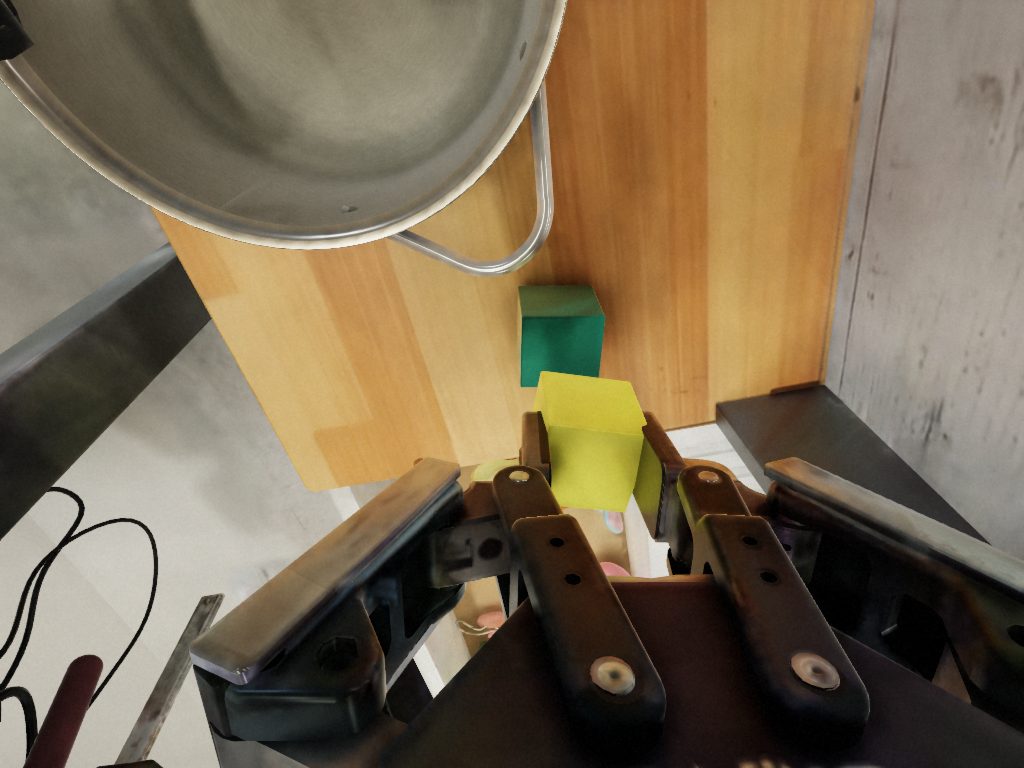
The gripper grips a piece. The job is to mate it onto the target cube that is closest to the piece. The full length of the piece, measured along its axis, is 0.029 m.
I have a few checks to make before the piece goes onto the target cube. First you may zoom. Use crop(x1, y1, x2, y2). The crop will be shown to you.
crop(460, 240, 700, 480)
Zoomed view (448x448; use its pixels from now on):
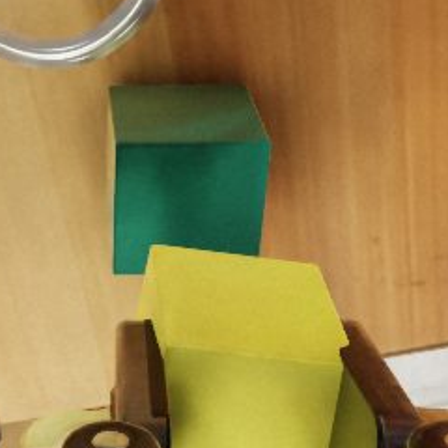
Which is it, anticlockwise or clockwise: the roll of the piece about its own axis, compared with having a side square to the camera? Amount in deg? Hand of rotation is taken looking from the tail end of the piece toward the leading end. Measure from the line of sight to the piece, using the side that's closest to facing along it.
clockwise, 23 degrees
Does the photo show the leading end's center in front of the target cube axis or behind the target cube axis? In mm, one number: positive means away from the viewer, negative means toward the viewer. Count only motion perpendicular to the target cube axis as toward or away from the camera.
7.6
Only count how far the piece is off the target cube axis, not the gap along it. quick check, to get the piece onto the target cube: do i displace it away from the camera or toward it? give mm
toward the camera, 7.6 mm
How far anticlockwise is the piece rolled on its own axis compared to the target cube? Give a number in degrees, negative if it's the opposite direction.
-9
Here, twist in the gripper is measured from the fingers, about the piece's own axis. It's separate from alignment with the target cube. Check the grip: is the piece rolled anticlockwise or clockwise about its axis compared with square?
clockwise
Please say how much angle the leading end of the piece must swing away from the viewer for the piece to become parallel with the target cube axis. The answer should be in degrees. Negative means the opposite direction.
-1
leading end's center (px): (216, 322)
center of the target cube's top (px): (189, 212)
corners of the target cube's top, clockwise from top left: (114, 143), (273, 141), (258, 275), (112, 277)
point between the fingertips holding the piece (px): (232, 365)
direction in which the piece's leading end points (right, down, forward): [-0.03, -0.53, 0.85]
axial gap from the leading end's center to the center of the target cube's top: 26.7 mm
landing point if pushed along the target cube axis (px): (197, 244)
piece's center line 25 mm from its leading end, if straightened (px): (239, 415)
